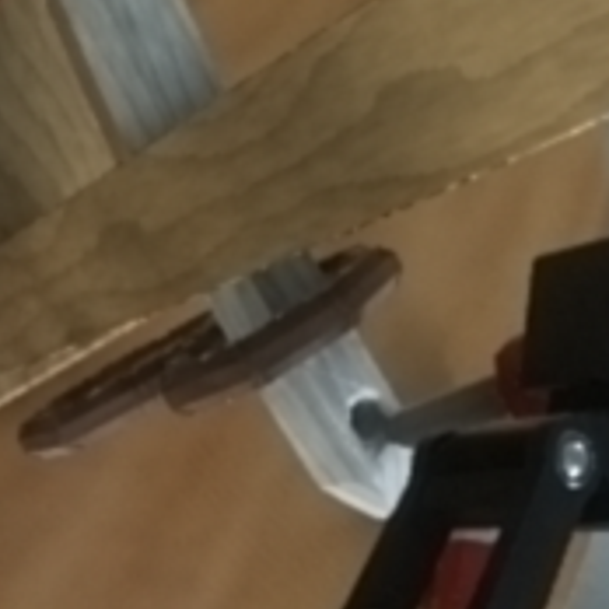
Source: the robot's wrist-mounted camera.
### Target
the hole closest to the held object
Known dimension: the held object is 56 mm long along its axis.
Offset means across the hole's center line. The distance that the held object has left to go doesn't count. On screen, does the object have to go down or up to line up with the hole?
Up
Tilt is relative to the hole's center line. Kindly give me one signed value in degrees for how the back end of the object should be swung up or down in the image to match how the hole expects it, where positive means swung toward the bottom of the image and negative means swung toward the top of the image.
+4.6°
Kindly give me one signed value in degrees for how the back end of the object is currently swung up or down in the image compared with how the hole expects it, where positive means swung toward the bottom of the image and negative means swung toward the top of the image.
-4.6°
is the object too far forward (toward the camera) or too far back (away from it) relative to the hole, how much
too far forward, 2.0 mm
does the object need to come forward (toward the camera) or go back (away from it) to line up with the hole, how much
back, 2.0 mm
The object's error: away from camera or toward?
Toward the camera.
